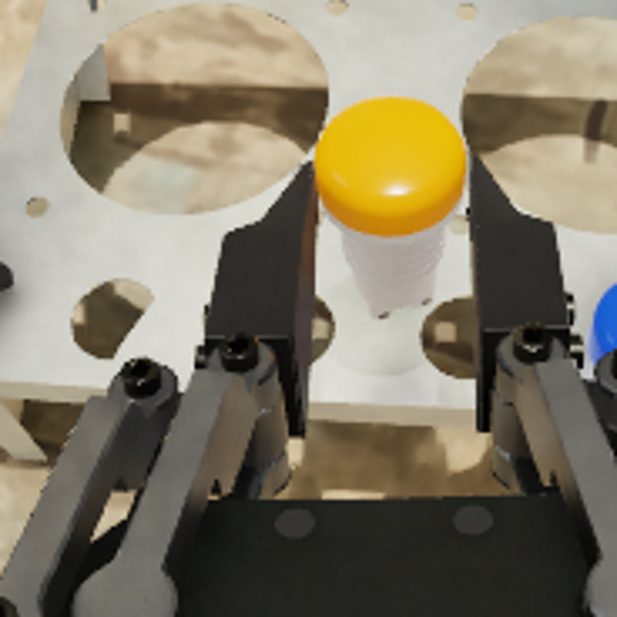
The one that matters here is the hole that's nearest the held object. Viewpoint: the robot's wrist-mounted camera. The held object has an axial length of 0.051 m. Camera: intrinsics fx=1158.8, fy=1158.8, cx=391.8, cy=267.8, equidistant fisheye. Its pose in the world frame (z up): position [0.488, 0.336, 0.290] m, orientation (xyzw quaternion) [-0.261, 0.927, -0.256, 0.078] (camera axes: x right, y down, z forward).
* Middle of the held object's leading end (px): (395, 294)
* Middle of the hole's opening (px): (467, 336)
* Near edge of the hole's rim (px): (466, 380)
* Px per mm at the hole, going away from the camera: 3.9
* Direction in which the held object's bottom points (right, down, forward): [0.02, 0.55, 0.84]
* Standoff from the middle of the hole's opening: 19.7 mm
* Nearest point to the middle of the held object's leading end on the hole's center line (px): (472, 293)
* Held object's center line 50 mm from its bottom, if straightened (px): (392, 151)
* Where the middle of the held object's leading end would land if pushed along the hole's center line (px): (396, 337)
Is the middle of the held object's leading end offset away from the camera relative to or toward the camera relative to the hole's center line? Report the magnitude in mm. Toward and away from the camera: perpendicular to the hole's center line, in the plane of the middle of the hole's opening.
Toward, 0.9 mm
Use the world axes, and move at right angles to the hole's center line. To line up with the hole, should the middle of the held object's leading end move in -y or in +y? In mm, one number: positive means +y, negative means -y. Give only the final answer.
-8.5
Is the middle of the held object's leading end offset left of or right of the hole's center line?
Left
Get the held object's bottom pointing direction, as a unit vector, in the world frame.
[-0.03, 0.03, -1.00]
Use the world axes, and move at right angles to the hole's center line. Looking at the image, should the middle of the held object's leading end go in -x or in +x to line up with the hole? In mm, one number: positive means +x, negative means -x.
-13.7
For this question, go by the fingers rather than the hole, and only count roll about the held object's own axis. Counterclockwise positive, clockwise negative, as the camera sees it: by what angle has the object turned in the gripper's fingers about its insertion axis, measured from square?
20°
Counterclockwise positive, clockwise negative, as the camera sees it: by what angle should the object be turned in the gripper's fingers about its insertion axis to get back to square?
-20°
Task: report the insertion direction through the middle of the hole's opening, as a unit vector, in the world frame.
[0.00, 0.00, -1.00]
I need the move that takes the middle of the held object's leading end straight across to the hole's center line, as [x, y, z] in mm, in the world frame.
[-13.7, -8.5, 0.0]
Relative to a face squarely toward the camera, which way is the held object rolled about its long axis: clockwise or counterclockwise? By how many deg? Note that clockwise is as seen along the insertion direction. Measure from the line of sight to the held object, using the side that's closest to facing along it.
Counterclockwise, 18°
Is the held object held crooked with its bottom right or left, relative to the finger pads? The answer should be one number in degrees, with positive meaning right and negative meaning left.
0
